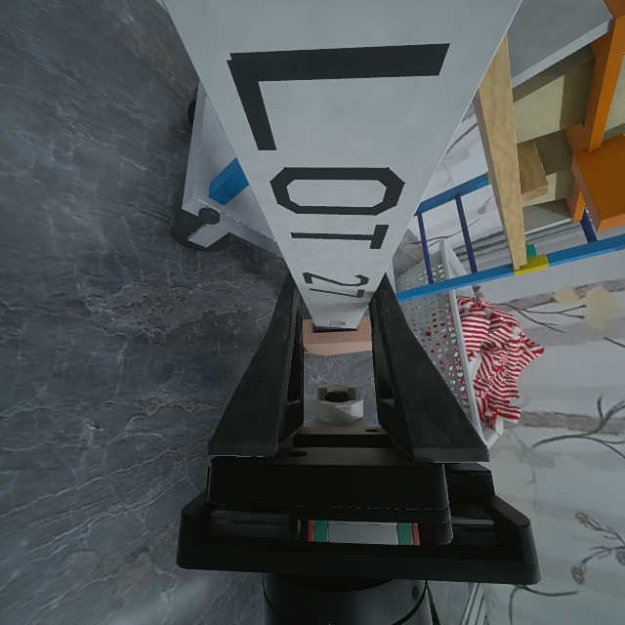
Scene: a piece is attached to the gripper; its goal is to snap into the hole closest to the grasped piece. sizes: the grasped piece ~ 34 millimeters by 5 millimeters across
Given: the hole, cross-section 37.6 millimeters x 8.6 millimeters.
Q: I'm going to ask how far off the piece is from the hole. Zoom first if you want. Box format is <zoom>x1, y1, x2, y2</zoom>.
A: <zoom>250, 260, 370, 380</zoom>
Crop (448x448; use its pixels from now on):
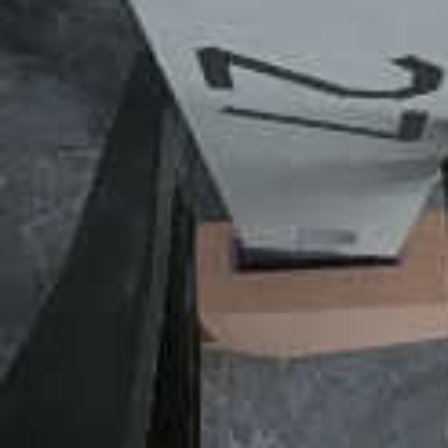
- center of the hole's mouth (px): (315, 251)
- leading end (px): (321, 240)
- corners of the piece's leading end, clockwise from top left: (247, 225), (398, 234), (397, 256), (245, 247)
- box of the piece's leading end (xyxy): [245, 225, 398, 256]
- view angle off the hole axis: 13.6°
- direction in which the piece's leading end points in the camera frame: [0.09, 0.21, 0.97]
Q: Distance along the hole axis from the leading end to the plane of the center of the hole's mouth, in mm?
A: Unclear when looking along the axis: about 0 to 18 mm. A look from the side would settle it.
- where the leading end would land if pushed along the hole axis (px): (322, 251)
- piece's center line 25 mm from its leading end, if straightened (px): (318, 210)
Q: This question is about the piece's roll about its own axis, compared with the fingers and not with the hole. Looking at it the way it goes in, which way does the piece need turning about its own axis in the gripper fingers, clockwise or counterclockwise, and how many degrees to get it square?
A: 5.6° counterclockwise
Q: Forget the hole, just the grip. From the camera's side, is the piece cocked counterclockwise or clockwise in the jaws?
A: clockwise
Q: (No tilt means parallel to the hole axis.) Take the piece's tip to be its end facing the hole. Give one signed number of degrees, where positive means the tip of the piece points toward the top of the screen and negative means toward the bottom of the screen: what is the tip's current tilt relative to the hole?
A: 4.6
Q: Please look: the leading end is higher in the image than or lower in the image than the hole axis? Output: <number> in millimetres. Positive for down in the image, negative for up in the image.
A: 0
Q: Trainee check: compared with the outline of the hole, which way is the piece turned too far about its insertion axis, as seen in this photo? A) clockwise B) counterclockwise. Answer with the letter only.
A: A
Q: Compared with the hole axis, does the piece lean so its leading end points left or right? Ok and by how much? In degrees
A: 1.1° left
